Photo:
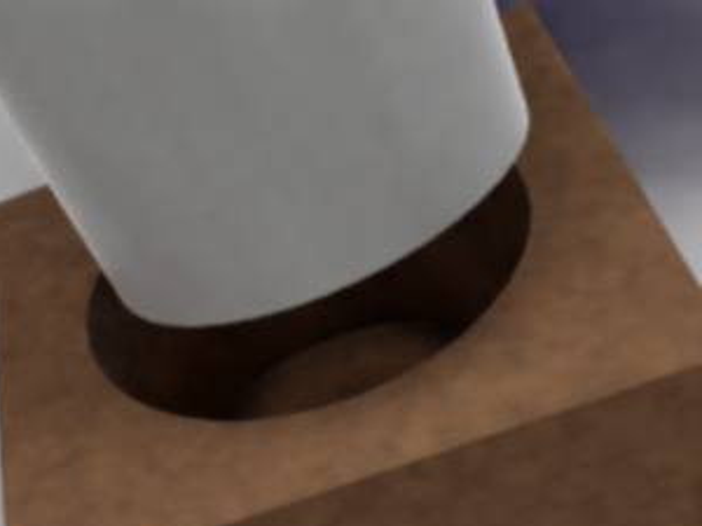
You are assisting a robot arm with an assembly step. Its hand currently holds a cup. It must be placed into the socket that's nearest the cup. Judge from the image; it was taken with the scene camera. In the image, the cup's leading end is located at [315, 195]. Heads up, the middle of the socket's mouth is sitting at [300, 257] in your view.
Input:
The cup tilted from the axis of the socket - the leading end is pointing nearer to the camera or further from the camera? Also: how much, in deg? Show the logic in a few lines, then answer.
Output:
If it were straight, the cup would be seen about 56° from end-on
It's seen about 67° from end-on
Its rear end leans 67 - 56 = 11° further from the camera, so its leading end points nearer to the camera
Answer: Nearer, 11 degrees
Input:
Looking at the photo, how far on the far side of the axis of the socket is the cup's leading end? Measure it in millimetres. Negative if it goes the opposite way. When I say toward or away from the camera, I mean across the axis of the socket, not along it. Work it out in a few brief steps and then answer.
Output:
Leading end at [315, 195], socket at [300, 257]
Gap along the axis ≈ 11.9 mm
Pushed straight in, it lands at [342, 272]
Its miss has a component of 28.4 px nearer to the camera
Scale that way ≈ 4.77 px/mm
Offset = 28.4 / 4.77 = 6.0 mm
Answer: -6.0
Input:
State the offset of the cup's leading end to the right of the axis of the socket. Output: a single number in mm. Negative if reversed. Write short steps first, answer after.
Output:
Leading end at [315, 195], socket at [300, 257]
Gap along the axis ≈ 11.9 mm
Pushed straight in, it lands at [342, 272]
Its miss has a component of 35.2 px to the right
Scale that way ≈ 8.17 px/mm
Offset = 35.2 / 8.17 = 4.3 mm
Answer: 4.3
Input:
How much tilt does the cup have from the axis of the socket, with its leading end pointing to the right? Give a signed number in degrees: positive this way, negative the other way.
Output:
4
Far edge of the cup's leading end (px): [289, 122]
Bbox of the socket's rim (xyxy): [86, 117, 530, 419]
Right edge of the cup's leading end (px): [522, 98]
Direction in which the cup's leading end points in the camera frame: [0.44, 0.77, 0.45]
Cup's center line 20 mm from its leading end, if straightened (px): [264, 54]
